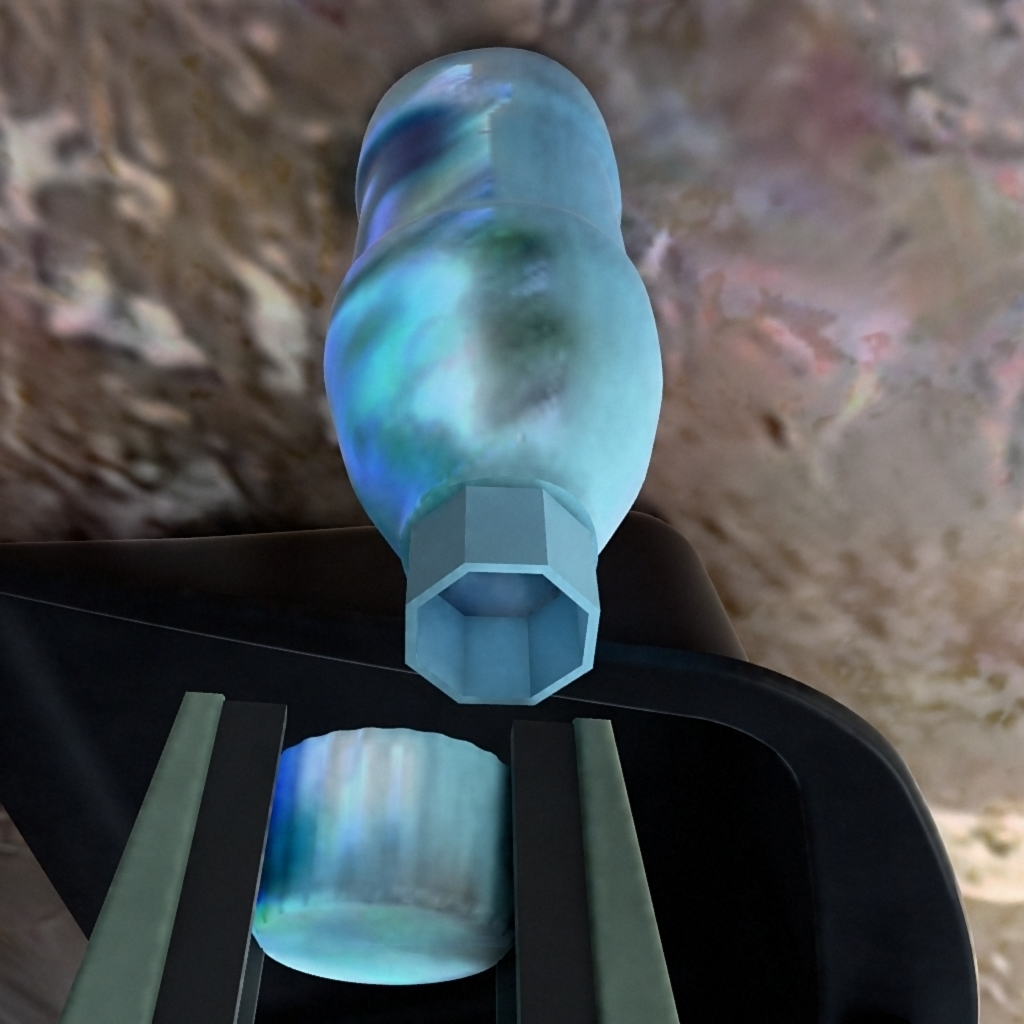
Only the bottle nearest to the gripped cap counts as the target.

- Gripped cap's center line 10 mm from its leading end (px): [387, 864]
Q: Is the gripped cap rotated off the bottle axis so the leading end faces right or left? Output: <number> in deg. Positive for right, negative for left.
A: 1
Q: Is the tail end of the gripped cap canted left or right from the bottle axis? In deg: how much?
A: Left, 1 deg
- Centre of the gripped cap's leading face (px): [393, 787]
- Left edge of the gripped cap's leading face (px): [265, 782]
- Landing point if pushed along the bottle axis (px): [400, 698]
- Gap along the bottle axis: 15 mm
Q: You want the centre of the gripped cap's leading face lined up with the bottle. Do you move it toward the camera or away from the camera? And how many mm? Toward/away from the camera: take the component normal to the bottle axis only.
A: Toward, 12 mm
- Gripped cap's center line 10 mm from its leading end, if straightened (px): [388, 853]
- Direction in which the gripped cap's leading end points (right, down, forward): [0.01, -0.79, 0.62]
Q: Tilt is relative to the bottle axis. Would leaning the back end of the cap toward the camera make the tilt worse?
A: No
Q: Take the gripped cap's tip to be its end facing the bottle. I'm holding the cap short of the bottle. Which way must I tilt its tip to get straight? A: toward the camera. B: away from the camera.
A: B
